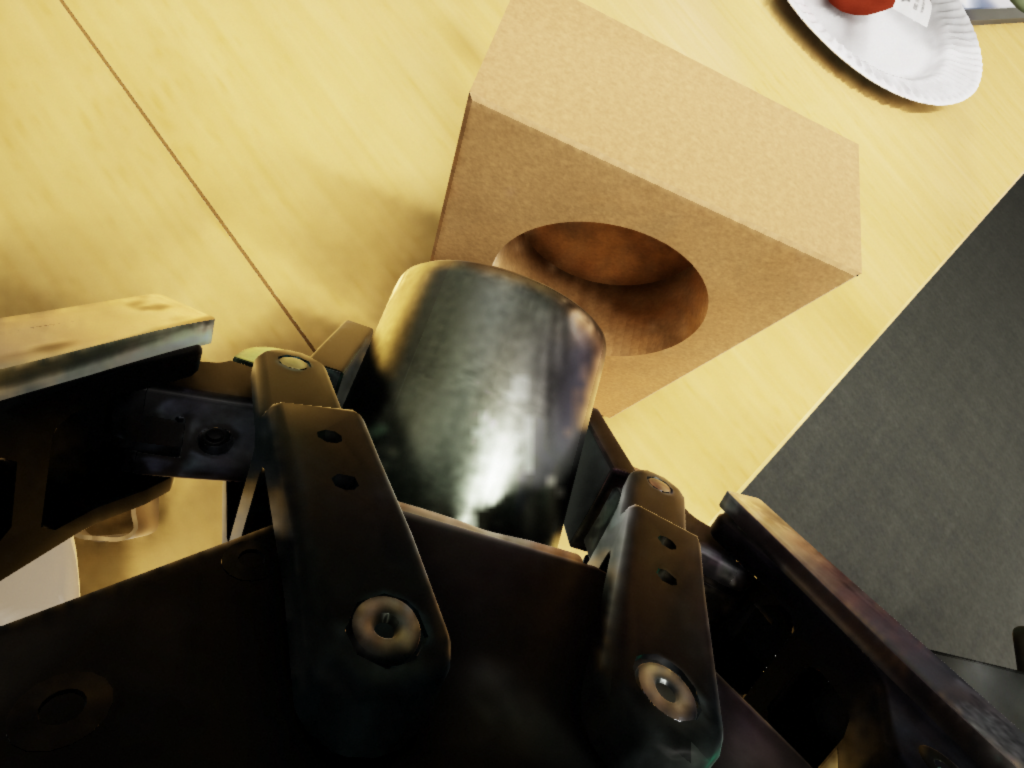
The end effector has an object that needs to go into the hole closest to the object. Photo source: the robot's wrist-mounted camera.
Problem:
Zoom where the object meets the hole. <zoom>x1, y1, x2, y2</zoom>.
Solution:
<zoom>250, 20, 870, 640</zoom>
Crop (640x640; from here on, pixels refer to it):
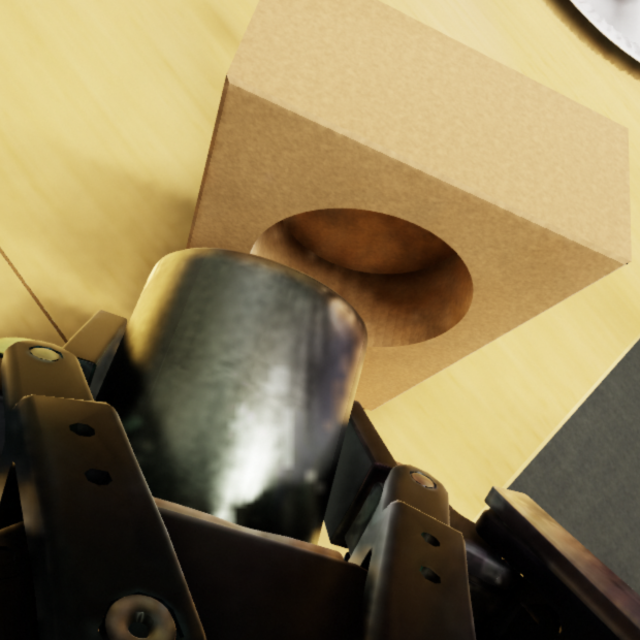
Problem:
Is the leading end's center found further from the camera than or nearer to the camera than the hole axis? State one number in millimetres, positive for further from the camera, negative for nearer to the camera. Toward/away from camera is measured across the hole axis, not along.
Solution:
-2.2
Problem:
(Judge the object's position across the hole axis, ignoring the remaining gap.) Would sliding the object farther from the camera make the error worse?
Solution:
No
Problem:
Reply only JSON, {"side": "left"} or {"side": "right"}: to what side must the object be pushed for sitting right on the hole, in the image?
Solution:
{"side": "right"}
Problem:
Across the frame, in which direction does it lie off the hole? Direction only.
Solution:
left
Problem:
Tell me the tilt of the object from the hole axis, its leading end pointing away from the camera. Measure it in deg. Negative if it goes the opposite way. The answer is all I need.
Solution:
-9.0
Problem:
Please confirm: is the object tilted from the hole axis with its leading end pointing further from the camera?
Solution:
No
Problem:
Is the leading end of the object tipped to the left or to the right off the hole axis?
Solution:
Right
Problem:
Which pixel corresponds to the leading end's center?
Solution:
[262, 305]
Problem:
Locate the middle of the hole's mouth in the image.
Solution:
[354, 290]
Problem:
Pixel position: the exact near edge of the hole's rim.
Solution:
[386, 213]
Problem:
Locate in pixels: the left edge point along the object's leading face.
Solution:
[158, 273]
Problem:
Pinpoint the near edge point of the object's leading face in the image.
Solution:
[264, 252]
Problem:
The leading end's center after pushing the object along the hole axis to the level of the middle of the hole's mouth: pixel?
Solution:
[275, 263]
